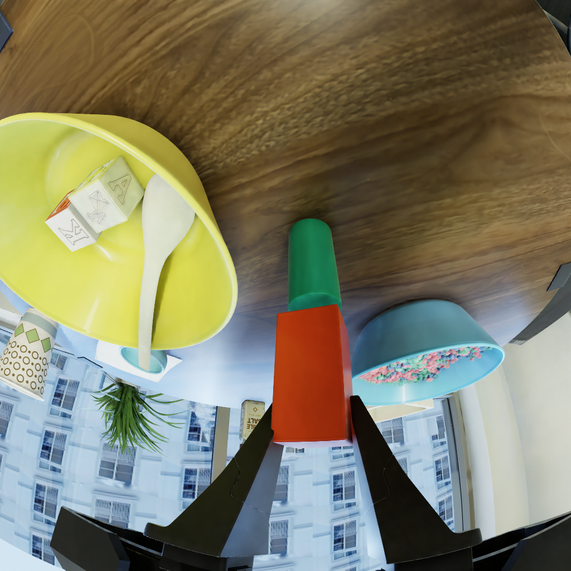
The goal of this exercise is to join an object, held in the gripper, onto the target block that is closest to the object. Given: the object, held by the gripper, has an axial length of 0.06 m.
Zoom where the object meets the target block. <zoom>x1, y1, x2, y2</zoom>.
<zoom>170, 230, 450, 510</zoom>
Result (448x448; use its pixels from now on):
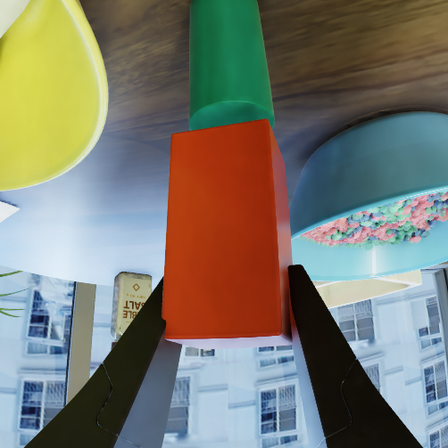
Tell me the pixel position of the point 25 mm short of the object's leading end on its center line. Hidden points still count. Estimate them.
[233, 224]
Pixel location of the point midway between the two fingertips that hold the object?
[238, 273]
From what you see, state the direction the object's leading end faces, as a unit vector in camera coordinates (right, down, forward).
[0.03, -0.80, 0.60]
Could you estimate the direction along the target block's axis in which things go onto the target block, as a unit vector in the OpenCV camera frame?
[0.02, -0.80, 0.61]
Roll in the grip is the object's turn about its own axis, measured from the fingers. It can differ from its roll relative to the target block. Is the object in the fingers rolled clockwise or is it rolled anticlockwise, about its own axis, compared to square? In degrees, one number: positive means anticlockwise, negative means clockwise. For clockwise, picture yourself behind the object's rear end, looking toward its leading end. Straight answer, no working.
10
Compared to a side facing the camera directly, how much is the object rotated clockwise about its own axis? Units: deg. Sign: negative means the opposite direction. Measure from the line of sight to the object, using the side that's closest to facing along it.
-14
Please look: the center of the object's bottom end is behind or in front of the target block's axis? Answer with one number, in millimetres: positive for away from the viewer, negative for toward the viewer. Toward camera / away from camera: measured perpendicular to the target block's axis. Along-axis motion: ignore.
-3
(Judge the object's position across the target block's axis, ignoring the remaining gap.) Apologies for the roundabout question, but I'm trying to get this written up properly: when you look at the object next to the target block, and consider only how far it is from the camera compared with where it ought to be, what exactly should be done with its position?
Move it farther from the camera
